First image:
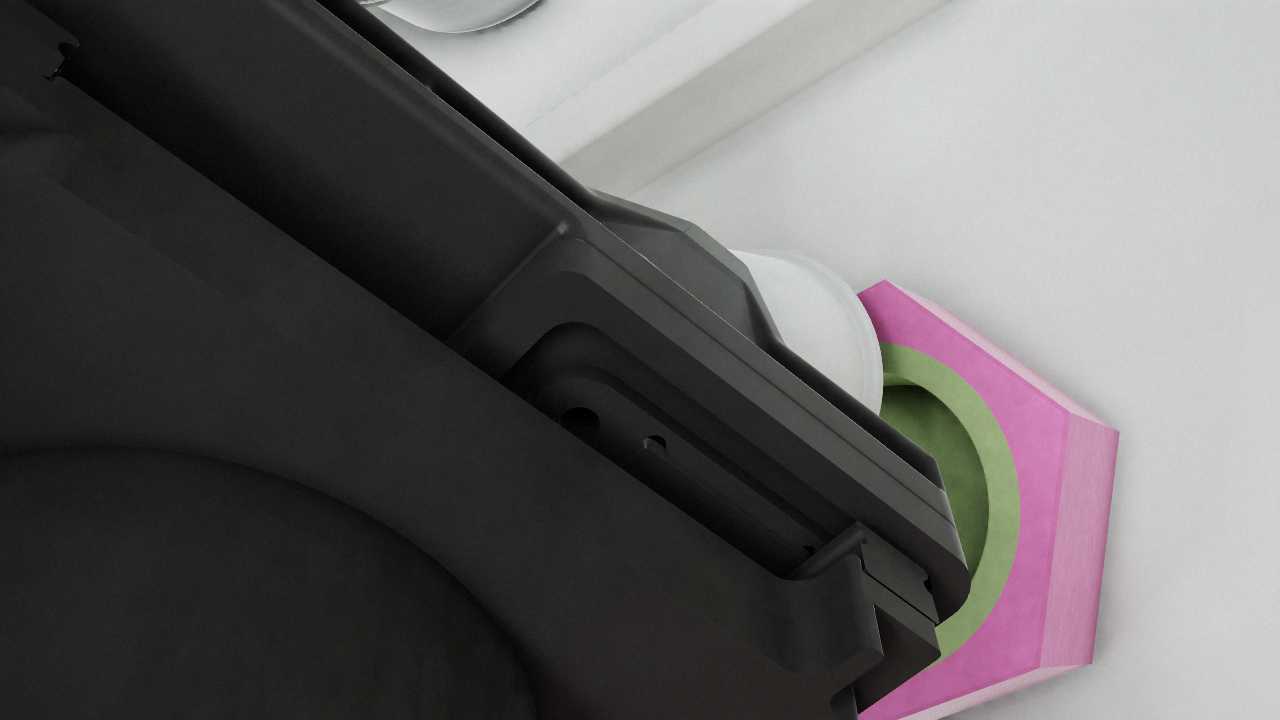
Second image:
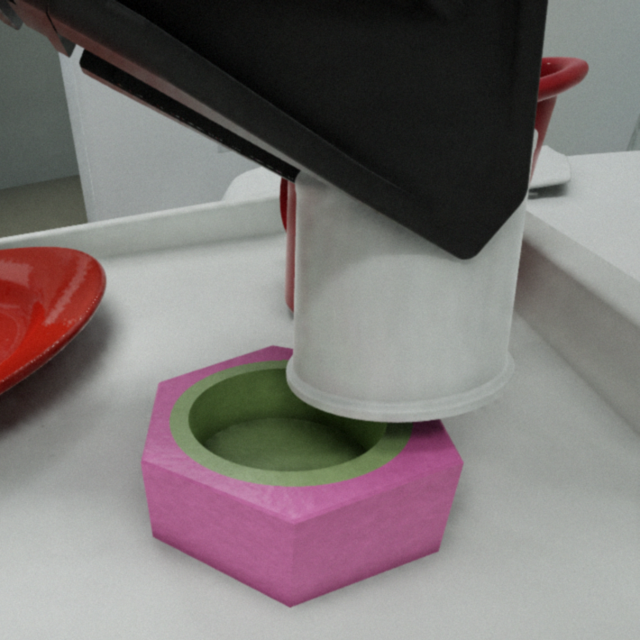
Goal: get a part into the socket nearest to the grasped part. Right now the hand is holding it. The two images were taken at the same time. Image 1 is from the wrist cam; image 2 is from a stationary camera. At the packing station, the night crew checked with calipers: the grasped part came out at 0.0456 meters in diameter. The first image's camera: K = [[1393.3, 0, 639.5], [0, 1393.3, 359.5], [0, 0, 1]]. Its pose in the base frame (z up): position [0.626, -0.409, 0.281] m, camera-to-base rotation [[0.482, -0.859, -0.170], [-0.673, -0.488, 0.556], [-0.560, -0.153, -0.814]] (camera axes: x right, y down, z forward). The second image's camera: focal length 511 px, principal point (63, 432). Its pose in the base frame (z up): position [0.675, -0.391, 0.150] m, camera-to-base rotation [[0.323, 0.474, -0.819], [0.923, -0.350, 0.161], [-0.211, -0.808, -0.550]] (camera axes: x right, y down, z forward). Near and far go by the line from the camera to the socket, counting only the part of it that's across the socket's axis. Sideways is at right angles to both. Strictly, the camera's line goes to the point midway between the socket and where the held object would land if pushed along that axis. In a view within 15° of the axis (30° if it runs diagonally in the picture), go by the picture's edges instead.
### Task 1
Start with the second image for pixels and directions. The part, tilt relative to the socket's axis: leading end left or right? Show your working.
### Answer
Leading end at (388, 371)
30 mm back along its center line: (397, 247)
If it were straight, that would be at (408, 247)
The difference has a component of 11.0 px left
At about 5.63 px/mm, that's 11.0 / 5.63 = 2.0 mm
Its tail end leans asin(2.0 / 30) = 4° that way, so its leading end points right
=> Right
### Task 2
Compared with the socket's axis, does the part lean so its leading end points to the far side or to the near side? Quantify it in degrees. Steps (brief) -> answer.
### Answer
Leading end at (388, 371)
30 mm back along its center line: (397, 247)
If it were straight, that would be at (408, 247)
The difference has a component of 1.1 px to the far side
At about 1.58 px/mm, that's 1.1 / 1.58 = 0.7 mm
Its tail end leans asin(0.7 / 30) = 1° that way, so its leading end points to the near side
=> Near side, 1 deg
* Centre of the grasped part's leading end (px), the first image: (761, 384)
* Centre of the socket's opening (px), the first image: (852, 509)
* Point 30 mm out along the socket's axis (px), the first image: (764, 496)
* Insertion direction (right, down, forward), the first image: [0.56, 0.15, 0.81]
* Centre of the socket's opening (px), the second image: (281, 413)
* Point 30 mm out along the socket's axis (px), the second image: (284, 303)
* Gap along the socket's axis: 8.0 mm
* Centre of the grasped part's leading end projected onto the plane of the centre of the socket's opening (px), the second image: (384, 399)
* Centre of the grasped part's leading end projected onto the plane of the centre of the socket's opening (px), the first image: (783, 390)
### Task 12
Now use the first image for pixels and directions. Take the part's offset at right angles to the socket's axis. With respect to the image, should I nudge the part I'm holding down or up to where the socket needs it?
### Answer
down
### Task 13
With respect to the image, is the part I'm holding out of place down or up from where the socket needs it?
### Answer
up
